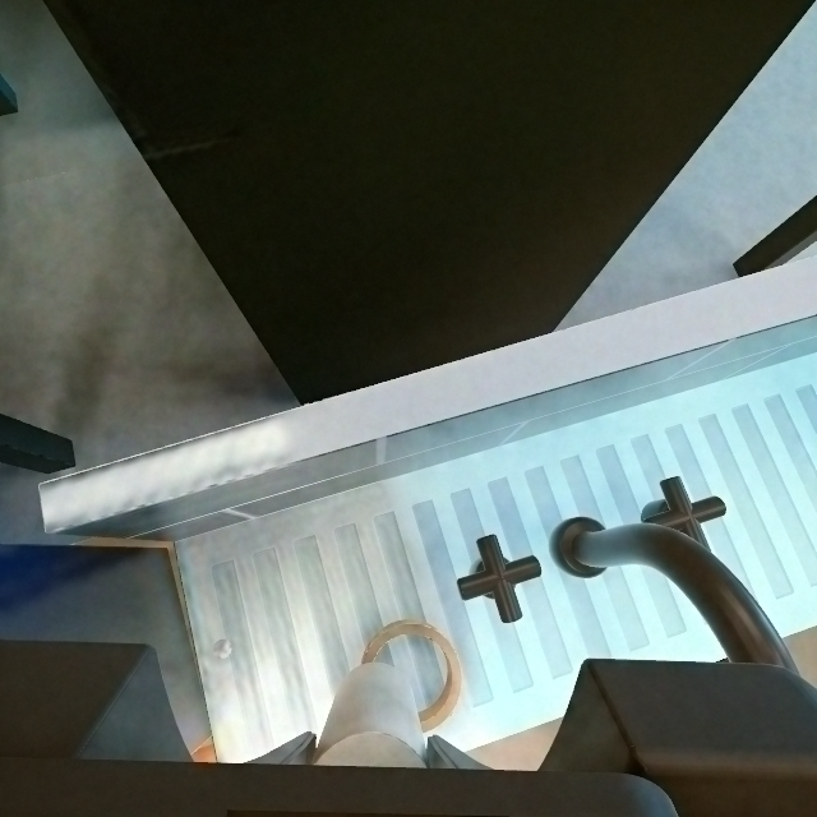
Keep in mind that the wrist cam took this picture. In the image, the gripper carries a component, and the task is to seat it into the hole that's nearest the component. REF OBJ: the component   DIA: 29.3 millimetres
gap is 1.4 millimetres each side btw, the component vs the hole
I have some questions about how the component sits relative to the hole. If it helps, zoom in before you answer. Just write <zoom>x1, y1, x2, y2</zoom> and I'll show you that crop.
<zoom>250, 557, 510, 817</zoom>
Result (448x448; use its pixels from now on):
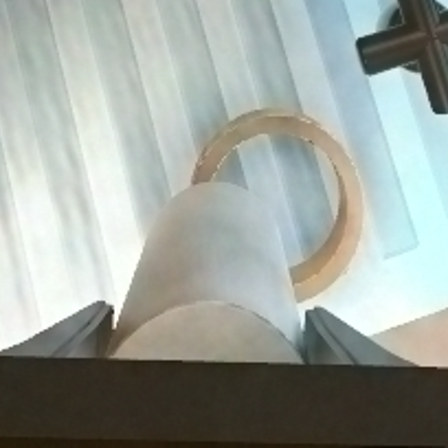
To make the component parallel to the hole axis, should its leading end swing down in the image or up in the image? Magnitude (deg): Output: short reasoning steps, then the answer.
Leading end at (213, 255)
50 mm back along its center line: (209, 332)
If it were straight, that would be at (212, 336)
The difference has a component of 4.0 px up in the image
At about 6.96 px/mm, that's 4.0 / 6.96 = 0.6 mm
Its back end leans asin(0.6 / 50) = 1° that way, so its leading end points down in the image
Answer: up, 1 deg
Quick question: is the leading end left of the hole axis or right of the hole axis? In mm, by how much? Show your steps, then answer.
Leading end at (213, 255), hole at (276, 209)
Gap along the axis ≈ 14.6 mm
Pushed straight in, it lands at (213, 239)
Its miss has a component of 62.8 px left
Scale that way ≈ 4.39 px/mm
Offset = 62.8 / 4.39 = 14.3 mm
Answer: left, 14.3 mm
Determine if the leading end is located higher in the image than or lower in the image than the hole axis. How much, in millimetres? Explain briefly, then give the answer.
Leading end at (213, 255), hole at (276, 209)
Gap along the axis ≈ 14.6 mm
Pushed straight in, it lands at (213, 239)
Its miss has a component of 29.3 px down in the image
Scale that way ≈ 4.8 px/mm
Offset = 29.3 / 4.8 = 6.1 mm
Answer: lower, 6.1 mm
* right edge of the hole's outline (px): (347, 208)
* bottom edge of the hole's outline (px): (277, 288)
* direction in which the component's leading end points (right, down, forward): [-0.05, 0.27, 0.96]
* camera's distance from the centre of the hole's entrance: 24.4 cm
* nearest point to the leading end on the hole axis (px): (281, 223)
